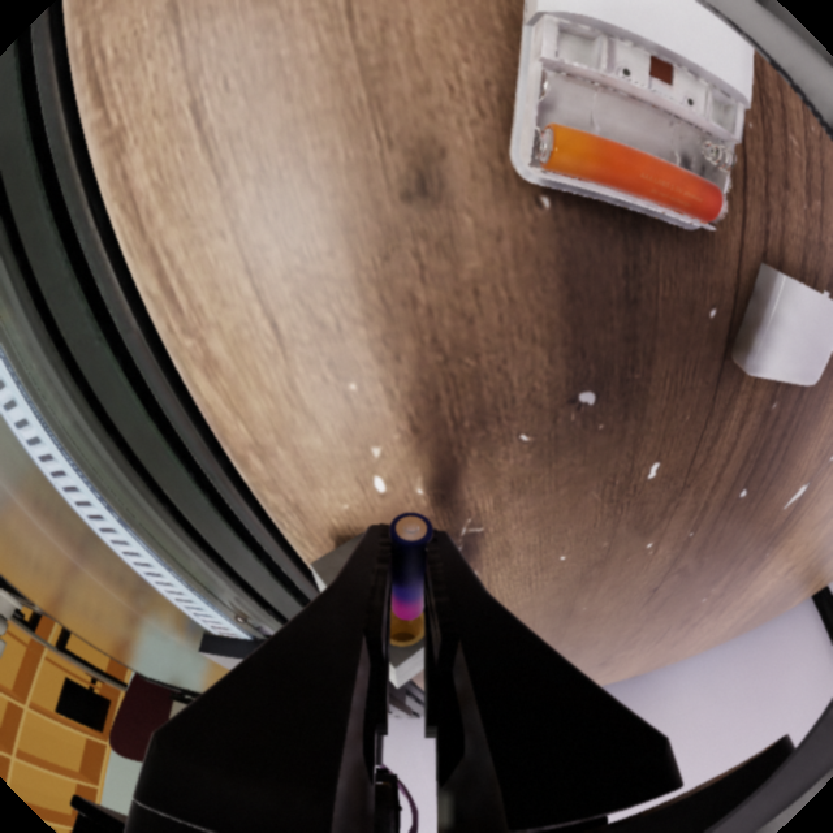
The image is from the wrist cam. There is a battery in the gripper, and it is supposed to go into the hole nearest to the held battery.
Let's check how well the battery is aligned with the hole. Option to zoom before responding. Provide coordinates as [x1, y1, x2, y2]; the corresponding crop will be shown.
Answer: [350, 530, 490, 670]
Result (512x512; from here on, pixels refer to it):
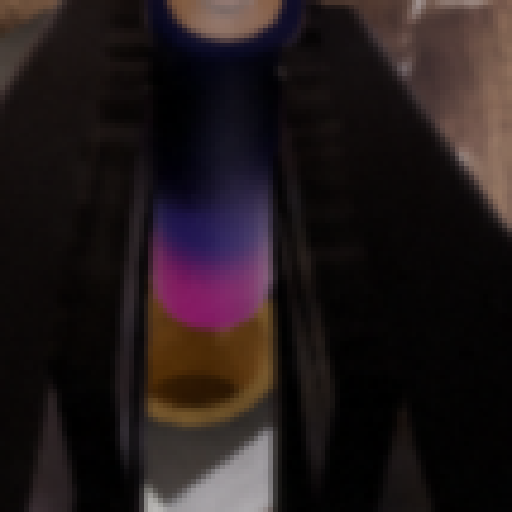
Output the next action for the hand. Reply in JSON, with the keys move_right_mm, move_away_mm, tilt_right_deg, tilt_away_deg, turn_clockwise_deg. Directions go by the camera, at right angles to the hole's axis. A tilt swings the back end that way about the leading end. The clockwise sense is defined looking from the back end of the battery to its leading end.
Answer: {"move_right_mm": -1.8, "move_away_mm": -2.1, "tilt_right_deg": -1, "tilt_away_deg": -1, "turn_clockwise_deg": 0}
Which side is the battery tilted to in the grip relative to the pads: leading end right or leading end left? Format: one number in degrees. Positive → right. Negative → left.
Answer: 0
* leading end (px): (211, 281)
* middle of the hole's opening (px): (192, 342)
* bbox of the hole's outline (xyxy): [119, 279, 266, 407]
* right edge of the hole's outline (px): (266, 341)
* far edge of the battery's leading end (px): (210, 231)
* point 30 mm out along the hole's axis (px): (188, 199)
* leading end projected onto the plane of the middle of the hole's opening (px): (211, 322)
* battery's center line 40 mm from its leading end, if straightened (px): (211, 32)
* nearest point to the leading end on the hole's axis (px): (191, 303)
